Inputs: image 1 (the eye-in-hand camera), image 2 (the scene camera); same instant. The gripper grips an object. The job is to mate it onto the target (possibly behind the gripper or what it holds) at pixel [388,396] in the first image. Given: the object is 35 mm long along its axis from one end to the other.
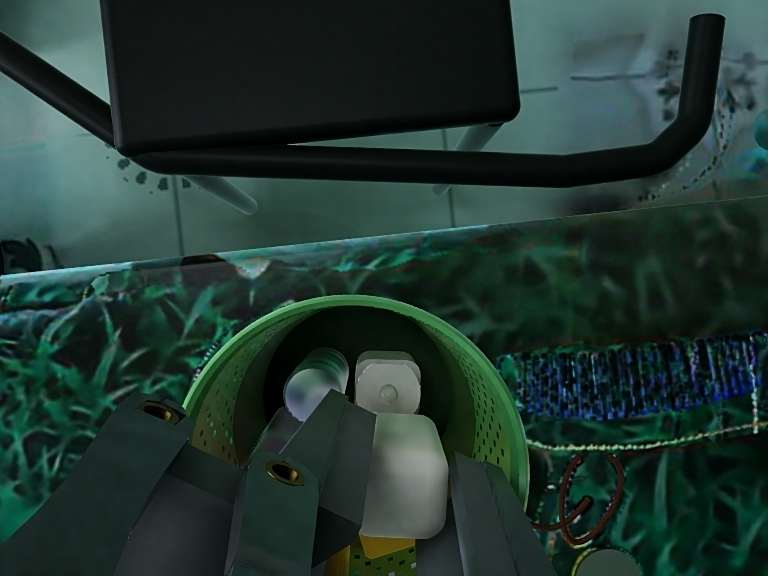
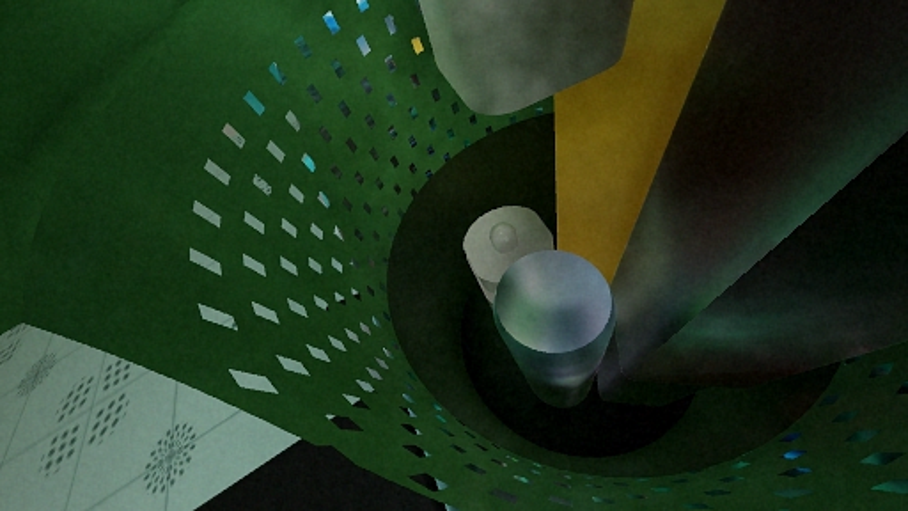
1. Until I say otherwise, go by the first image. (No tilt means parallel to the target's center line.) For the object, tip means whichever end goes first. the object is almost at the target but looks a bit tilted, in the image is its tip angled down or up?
its tip is angled up.
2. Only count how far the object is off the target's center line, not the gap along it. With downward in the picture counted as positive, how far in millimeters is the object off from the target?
+9.4 mm
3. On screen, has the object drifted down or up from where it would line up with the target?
Down
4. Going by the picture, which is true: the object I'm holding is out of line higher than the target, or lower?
lower
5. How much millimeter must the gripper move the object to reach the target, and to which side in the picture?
0.8 mm to the left
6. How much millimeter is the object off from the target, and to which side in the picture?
0.8 mm to the right
